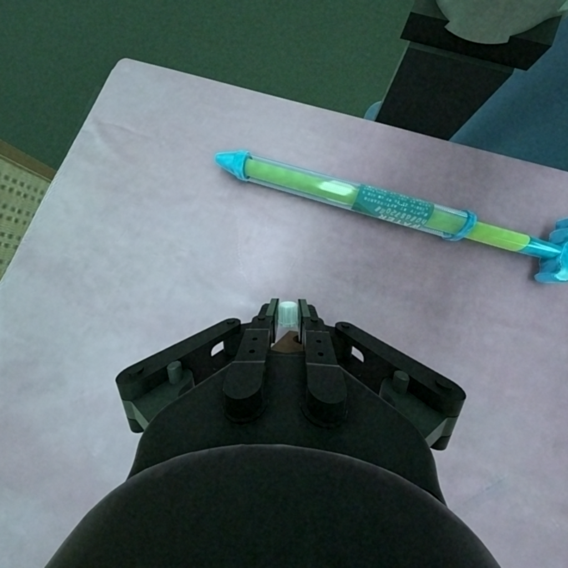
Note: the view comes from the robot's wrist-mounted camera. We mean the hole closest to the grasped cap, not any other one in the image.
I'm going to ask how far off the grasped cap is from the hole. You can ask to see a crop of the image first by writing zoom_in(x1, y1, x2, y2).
zoom_in(240, 270, 340, 370)
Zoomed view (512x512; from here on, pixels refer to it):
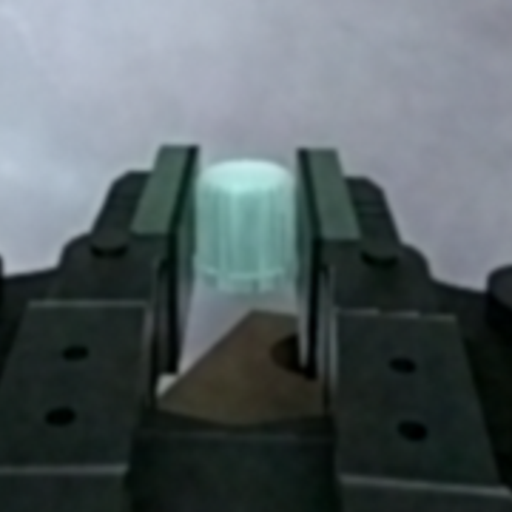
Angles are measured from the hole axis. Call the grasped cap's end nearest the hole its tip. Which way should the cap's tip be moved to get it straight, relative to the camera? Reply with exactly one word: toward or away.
toward
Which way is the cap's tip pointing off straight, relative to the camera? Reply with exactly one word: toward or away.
away
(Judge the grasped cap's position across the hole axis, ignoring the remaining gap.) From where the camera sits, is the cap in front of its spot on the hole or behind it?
in front
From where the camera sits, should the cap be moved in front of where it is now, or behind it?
behind
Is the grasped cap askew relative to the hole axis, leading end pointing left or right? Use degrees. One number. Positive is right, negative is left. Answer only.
-1.6
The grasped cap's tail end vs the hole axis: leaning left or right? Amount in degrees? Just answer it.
1.6 deg right
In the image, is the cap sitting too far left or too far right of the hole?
Left
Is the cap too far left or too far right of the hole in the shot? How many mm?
Left, 12.2 mm
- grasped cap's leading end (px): (246, 271)
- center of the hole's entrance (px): (322, 352)
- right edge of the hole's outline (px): (377, 351)
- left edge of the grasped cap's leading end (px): (193, 271)
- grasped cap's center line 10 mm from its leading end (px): (245, 213)
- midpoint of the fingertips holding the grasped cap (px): (246, 215)
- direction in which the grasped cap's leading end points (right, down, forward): [0.02, 0.98, 0.18]
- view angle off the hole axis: 65.8 deg
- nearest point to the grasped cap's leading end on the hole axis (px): (319, 262)
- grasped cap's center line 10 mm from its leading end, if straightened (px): (243, 212)
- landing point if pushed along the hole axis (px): (250, 362)
